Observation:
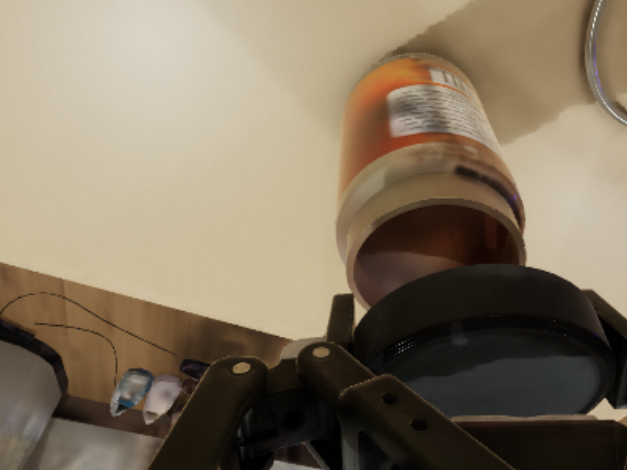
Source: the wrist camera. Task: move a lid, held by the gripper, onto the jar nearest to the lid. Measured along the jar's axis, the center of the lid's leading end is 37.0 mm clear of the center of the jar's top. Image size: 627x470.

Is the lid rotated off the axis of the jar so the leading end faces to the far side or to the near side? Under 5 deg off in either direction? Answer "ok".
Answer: ok
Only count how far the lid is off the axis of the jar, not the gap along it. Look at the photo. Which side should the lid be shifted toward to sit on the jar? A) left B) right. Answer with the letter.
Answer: A
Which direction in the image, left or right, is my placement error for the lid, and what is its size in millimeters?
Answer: Right, 6.7 mm
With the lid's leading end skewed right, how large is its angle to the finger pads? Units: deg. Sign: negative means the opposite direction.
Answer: 0
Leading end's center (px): [470, 347]
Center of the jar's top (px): [435, 272]
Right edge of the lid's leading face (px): [595, 328]
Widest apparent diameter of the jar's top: 183 px
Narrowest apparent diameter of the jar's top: 131 px
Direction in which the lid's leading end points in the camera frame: [-0.02, -0.72, 0.69]
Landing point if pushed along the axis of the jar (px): [453, 266]
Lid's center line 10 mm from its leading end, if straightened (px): [475, 374]
